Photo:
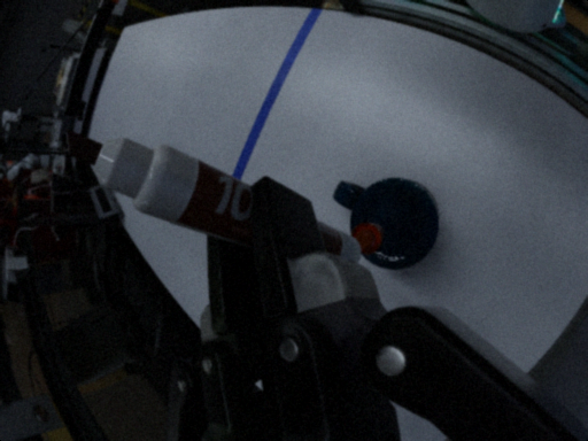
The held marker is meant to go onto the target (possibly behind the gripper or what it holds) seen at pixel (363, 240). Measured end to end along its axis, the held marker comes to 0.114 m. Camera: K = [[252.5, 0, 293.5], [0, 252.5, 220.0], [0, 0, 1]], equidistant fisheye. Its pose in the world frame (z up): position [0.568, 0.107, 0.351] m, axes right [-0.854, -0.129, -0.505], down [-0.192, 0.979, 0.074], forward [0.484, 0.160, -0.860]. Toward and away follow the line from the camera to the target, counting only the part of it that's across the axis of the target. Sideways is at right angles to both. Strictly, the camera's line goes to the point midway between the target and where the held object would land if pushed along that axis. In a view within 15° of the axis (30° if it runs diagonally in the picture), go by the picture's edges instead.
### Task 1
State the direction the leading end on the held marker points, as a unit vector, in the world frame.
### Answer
[-0.26, 0.31, -0.91]

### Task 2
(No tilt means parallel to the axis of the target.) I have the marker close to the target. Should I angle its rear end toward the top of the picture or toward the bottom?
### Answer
Bottom

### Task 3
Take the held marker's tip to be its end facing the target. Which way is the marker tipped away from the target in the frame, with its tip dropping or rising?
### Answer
dropping

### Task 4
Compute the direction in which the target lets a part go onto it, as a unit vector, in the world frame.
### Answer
[0.00, 0.00, -1.00]

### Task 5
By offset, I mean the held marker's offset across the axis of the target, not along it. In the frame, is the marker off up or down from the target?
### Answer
down

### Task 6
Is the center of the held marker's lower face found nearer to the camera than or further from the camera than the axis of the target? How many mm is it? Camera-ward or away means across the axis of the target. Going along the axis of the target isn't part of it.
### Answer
3 mm further

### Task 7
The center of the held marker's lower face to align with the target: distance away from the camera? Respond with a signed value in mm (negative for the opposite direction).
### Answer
-3

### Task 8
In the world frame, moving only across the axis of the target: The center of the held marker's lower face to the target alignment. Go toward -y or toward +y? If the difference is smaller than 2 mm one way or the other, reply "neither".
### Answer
-y
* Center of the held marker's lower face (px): [344, 254]
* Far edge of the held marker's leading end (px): [329, 262]
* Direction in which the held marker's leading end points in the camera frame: [0.64, 0.29, 0.71]
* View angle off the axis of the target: 17°
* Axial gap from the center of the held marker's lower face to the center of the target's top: 27 mm
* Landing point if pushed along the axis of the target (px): [359, 244]
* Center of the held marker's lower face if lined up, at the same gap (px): [348, 248]
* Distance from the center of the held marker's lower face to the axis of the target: 4 mm
